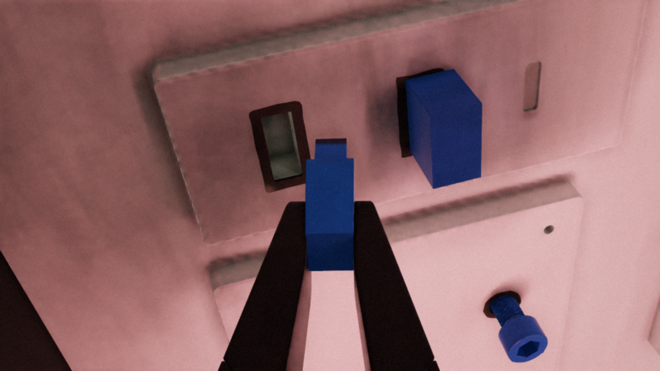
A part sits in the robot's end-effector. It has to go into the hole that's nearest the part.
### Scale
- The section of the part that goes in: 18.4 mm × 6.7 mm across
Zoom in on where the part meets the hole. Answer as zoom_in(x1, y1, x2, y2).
zoom_in(200, 50, 450, 300)
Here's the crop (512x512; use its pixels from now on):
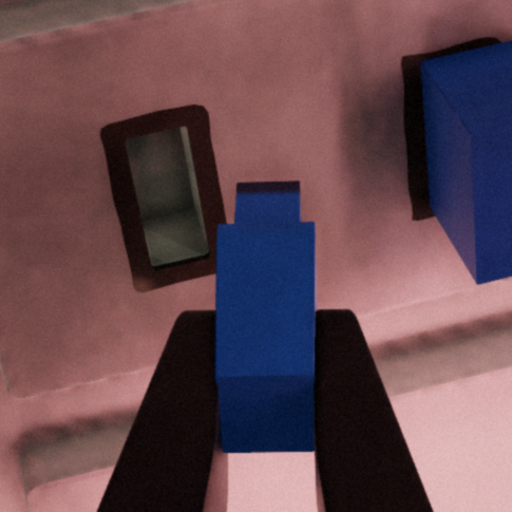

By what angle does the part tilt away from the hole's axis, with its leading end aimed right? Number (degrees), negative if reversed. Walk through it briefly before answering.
Leading end at [272, 252]
20 mm back along its center line: [268, 373]
If it were straight, that would be at [319, 372]
The difference has a component of 48.4 px left
At about 10.3 px/mm, that's 48.4 / 10.3 = 4.7 mm
Its back end leans asin(4.7 / 20) = 14° that way, so its leading end points right
So: 14

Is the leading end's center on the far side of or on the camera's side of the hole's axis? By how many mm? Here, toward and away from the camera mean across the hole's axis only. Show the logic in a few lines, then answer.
Leading end at [272, 252], hole at [169, 201]
Gap along the axis ≈ 16.6 mm
Pushed straight in, it lands at [240, 171]
Its miss has a component of 4.8 px towards the camera
Scale that way ≈ 6.98 px/mm
Offset = 4.8 / 6.98 = 0.7 mm
So: 0.7 mm to the camera's side

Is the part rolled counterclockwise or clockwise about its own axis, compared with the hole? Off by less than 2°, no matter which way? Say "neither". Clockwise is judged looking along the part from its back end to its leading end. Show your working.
Across its leading end, its midline runs from [241, 253] to [302, 252]
Matched to the hole, that would run from [241, 255] to [302, 250]
So it's rolled about 4° clockwise
So: Clockwise

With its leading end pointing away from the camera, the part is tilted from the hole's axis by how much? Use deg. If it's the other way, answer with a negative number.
4

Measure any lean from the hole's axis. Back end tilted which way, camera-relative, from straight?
Toward the camera.
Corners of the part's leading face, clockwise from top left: [236, 182], [300, 180], [305, 318], [246, 319]
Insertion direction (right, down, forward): [-0.22, -0.59, 0.77]
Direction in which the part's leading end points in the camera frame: [0.02, -0.60, 0.80]
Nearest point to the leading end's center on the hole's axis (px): [195, 285]
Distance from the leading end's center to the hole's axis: 9.1 mm
